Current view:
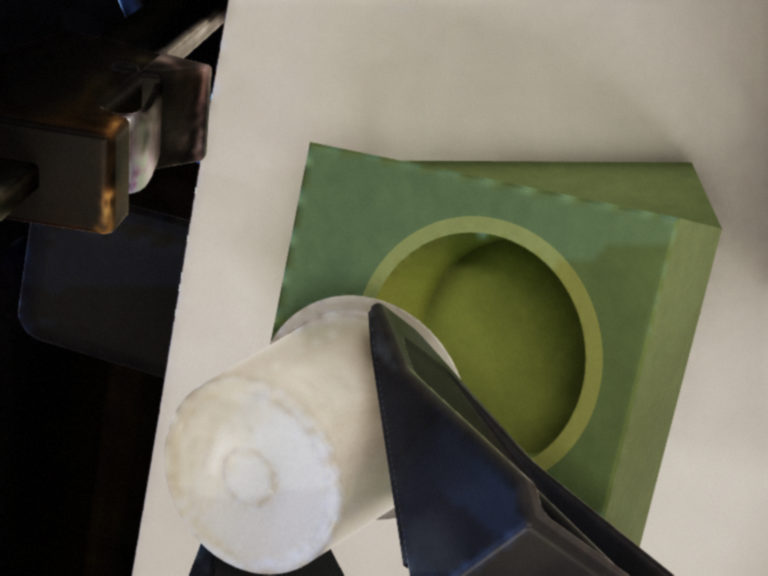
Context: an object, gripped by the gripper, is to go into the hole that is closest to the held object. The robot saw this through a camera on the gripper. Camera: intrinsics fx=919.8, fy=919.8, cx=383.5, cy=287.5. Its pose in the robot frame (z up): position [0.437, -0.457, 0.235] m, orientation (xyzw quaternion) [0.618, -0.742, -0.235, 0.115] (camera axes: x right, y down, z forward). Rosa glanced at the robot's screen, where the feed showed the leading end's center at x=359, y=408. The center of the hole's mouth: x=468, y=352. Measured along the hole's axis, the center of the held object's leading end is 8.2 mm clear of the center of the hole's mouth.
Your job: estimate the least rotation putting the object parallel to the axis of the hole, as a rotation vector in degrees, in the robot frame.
[-6, 9, 0]

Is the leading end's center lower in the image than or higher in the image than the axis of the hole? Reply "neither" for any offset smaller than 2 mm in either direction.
Lower

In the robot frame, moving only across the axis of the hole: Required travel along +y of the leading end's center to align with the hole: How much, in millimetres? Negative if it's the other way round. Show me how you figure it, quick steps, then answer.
Move down in the image ≈ -7.6 mm, along [-0.83, -0.07, 0.55]
Move farther from the camera ≈ -24.7 mm, along [-0.24, 0.94, -0.24]
y: -7.6 × -0.07 + -24.7 × 0.94 = -22.7 mm
Answer: -22.7

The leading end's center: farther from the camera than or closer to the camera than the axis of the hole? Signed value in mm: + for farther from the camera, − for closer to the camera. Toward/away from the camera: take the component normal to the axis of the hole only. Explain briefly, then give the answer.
Leading end at x=359, y=408, hole at x=468, y=352
Gap along the axis ≈ 8.2 mm
Pushed straight in, it lands at x=378, y=404
Its miss has a component of 97.8 px farther from the camera
Scale that way ≈ 3.95 px/mm
Offset = 97.8 / 3.95 = 24.8 mm
Answer: 24.8

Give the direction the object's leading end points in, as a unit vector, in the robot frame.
[-0.37, -0.24, -0.90]

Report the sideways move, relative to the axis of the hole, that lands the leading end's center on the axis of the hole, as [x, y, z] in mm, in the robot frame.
[12.2, -22.8, 1.7]

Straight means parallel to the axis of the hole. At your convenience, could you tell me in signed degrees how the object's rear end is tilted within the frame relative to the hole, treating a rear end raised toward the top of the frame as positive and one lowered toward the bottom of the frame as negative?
-10°

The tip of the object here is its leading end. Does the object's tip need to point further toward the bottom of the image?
Yes

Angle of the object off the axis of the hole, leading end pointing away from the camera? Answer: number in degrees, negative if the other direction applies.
4

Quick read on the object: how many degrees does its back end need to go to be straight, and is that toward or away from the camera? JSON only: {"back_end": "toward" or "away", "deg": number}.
{"back_end": "away", "deg": 4}

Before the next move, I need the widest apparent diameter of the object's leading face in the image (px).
231 px

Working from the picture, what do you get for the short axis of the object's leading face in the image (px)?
198 px

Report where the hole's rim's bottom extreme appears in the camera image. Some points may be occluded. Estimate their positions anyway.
x=491, y=473

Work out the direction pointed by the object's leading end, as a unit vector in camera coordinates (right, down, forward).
[0.41, -0.15, 0.90]
